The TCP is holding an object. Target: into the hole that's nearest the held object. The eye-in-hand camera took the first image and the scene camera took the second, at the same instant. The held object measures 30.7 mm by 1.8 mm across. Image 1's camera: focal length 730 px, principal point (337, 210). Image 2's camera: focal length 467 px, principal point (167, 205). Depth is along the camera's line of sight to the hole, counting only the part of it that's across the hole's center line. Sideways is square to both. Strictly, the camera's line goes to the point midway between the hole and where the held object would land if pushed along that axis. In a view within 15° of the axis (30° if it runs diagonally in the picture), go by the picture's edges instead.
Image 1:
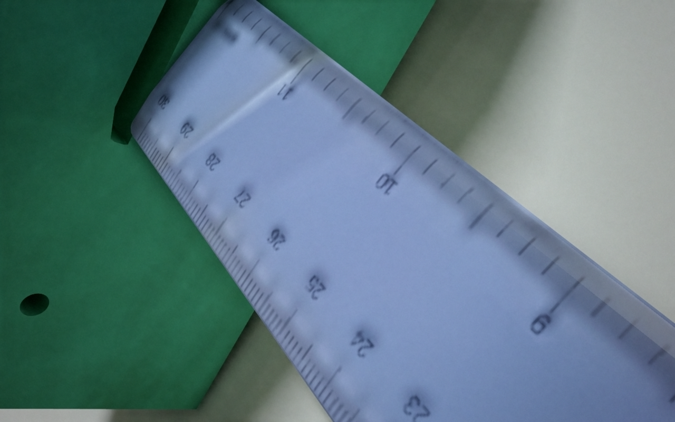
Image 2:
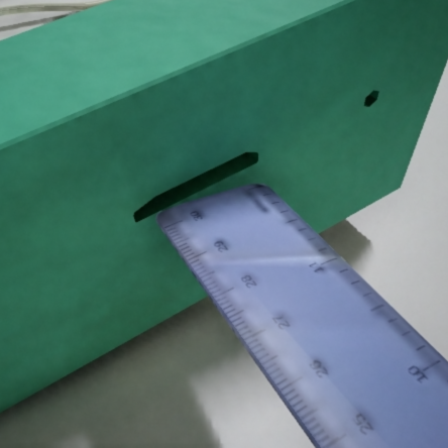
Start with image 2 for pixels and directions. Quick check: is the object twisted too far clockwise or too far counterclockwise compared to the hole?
clockwise
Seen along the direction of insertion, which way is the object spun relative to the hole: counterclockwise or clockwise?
It's spun clockwise.
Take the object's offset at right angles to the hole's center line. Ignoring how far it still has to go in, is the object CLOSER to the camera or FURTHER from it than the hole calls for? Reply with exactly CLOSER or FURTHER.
FURTHER
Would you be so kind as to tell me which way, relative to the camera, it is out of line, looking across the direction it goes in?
Away from the camera
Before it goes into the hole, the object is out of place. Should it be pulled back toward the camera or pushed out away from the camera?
Pulled back
